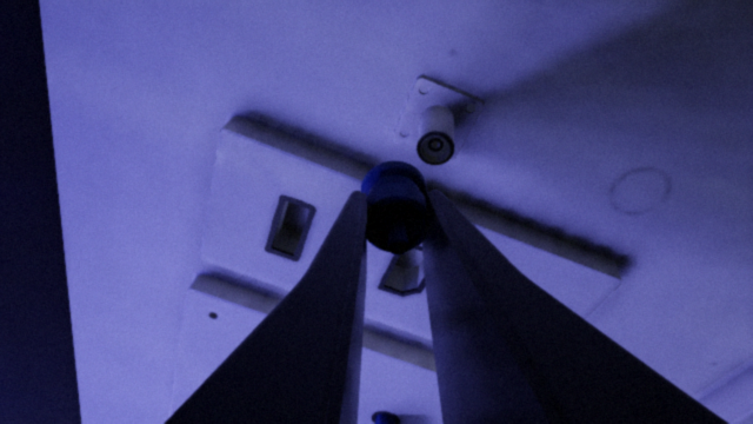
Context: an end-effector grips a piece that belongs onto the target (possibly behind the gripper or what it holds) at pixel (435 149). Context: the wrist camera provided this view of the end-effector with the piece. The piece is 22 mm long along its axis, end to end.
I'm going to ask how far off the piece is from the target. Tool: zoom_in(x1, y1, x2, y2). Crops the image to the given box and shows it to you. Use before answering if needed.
zoom_in(310, 110, 490, 290)
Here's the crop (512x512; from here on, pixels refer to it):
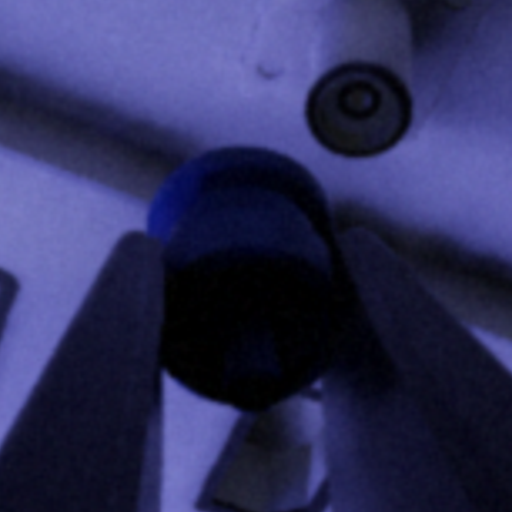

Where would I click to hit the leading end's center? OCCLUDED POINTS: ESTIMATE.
[239, 226]

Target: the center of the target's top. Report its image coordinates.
[358, 113]

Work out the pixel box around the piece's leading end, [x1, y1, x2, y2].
[146, 143, 332, 303]

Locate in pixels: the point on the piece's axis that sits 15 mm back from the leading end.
[252, 335]

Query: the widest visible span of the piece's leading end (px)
187

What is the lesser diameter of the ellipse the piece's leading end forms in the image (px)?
161

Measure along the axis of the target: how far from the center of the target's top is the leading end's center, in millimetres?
6.1 mm

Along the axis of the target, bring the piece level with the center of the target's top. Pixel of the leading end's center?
[247, 186]

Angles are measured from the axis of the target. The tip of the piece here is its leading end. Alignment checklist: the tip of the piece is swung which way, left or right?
left

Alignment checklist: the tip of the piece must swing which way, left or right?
right

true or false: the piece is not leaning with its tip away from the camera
false

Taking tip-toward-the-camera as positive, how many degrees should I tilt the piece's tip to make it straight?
4 degrees

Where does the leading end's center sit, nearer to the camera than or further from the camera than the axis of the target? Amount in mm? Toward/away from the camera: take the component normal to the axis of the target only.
7.8 mm further
